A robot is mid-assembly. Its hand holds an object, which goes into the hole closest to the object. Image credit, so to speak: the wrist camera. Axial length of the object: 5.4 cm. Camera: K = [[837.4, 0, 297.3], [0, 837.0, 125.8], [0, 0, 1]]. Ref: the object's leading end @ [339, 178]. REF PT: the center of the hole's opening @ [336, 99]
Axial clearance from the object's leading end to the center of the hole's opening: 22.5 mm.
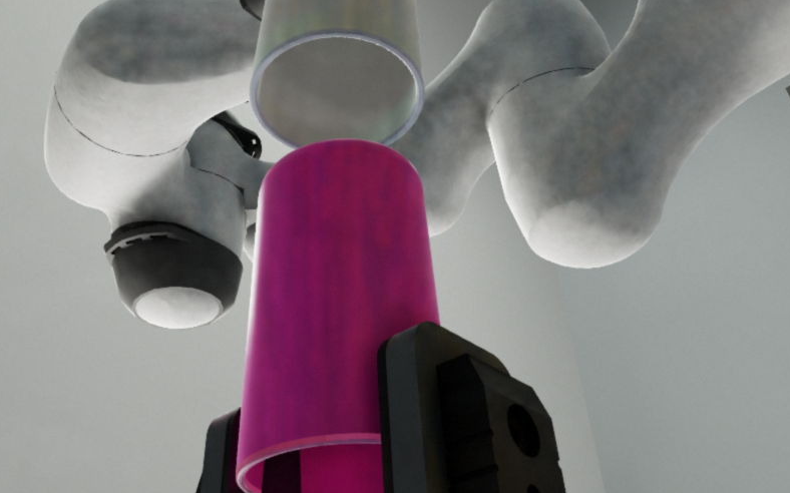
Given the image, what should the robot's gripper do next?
Swing the object's rear end 3° to the left and 5° nearer to the camera, pivoting on its leading end. Move the object 2 mm further from the camera. Then slide it straight in.
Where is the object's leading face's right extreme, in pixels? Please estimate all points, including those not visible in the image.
[413, 174]
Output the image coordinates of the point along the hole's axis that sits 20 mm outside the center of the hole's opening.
[337, 173]
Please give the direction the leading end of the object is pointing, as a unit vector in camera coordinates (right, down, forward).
[-0.03, -0.77, 0.63]
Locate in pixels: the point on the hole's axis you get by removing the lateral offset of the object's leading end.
[337, 183]
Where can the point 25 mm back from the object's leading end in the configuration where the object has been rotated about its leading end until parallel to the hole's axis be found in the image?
[341, 294]
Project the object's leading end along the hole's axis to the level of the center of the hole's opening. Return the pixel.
[338, 94]
